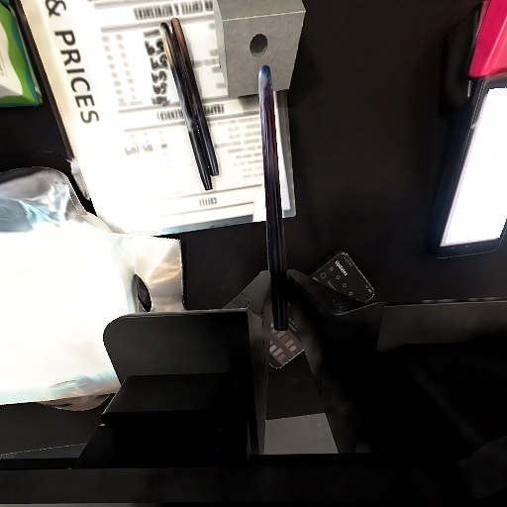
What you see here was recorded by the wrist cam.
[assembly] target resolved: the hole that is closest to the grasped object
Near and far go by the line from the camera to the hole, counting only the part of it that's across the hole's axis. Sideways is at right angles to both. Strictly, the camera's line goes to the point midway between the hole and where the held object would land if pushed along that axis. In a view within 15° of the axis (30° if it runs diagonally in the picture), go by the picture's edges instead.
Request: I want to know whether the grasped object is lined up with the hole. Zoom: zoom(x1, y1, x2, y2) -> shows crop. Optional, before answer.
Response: zoom(180, 0, 310, 130)
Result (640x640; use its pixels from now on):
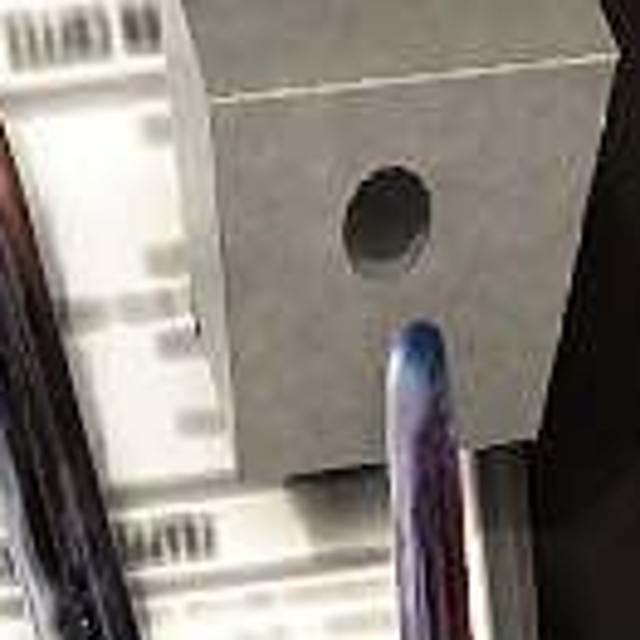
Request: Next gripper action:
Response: Tilt the grasped object's tail end 11° right, pivoting on its leading end. Shift the grasped object 2.0 mm closer to the camera. Then push it straight in.
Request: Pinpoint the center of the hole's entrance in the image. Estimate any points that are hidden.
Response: (387, 227)
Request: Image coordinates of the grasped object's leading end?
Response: (417, 349)
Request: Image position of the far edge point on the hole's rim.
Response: (403, 276)
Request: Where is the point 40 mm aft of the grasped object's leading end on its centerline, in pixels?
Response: (434, 605)
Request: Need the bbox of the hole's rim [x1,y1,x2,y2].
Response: [341, 166, 433, 282]
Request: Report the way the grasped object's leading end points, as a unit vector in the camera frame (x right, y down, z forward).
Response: [-0.04, -0.99, 0.17]
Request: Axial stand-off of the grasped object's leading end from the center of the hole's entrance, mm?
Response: 18.7 mm
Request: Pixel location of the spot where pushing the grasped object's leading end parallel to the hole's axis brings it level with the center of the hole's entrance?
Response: (385, 247)
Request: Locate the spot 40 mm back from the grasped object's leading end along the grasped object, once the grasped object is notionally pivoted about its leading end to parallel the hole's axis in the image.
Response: (493, 587)
